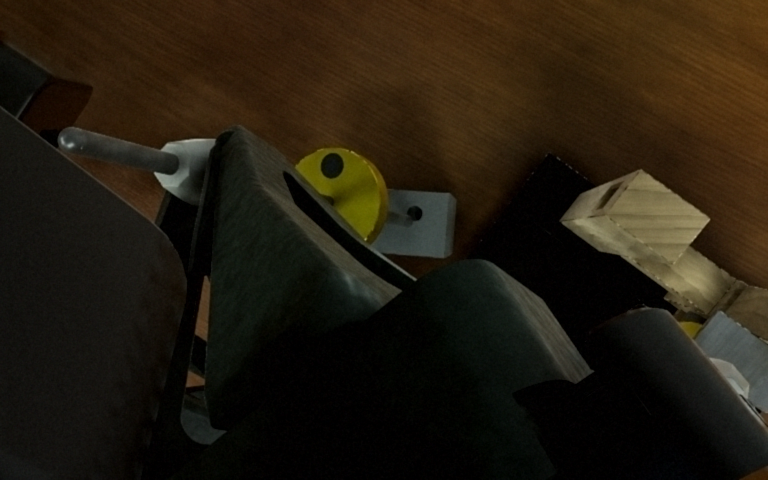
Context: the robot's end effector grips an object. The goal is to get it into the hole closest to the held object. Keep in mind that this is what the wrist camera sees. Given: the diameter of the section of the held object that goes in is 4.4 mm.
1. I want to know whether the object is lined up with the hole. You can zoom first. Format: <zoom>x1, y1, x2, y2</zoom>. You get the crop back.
<zoom>350, 180, 450, 280</zoom>
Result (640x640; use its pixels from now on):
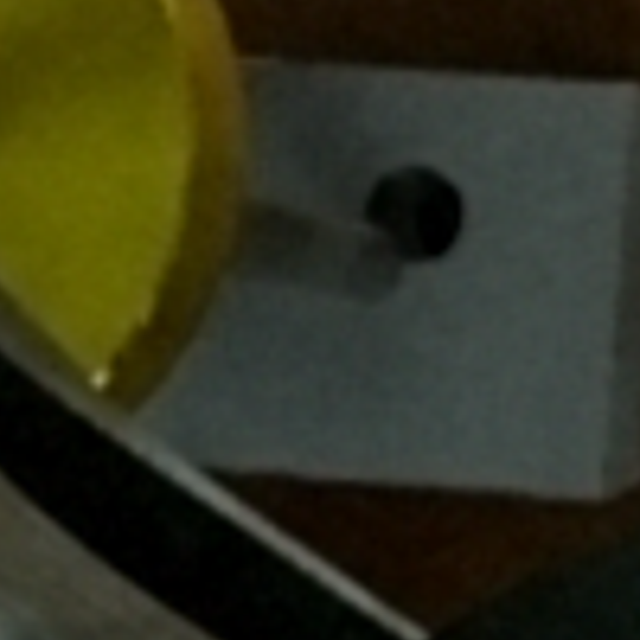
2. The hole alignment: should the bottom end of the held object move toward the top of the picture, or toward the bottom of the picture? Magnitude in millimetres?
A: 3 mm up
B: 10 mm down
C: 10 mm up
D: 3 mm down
A
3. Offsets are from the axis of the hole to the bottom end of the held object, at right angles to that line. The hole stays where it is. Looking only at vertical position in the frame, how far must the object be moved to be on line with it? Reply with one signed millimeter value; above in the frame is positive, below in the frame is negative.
+3 mm
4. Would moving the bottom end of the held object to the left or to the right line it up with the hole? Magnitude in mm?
1 mm right
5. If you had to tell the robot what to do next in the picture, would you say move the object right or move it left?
I'd say move it right.
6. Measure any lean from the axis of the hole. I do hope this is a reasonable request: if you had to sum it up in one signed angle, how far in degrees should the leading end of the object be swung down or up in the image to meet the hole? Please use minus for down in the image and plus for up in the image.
+4.1°
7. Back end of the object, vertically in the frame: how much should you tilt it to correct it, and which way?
4.1°, down
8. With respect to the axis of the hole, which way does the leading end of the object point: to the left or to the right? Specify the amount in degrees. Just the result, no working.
13.3° right
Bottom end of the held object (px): (389, 273)
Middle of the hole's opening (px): (414, 214)
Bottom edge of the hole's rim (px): (413, 264)
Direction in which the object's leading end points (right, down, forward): [0.38, 0.06, 0.92]
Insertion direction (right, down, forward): [0.16, -0.01, 0.99]
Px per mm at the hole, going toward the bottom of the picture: 17.8
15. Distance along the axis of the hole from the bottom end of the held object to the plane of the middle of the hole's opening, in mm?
Can't tell exactly when looking along the axis: about 0 to 21 mm. A side view would help.
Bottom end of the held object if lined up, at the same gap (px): (410, 213)
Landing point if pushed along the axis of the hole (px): (392, 273)
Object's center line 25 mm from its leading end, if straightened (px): (329, 266)
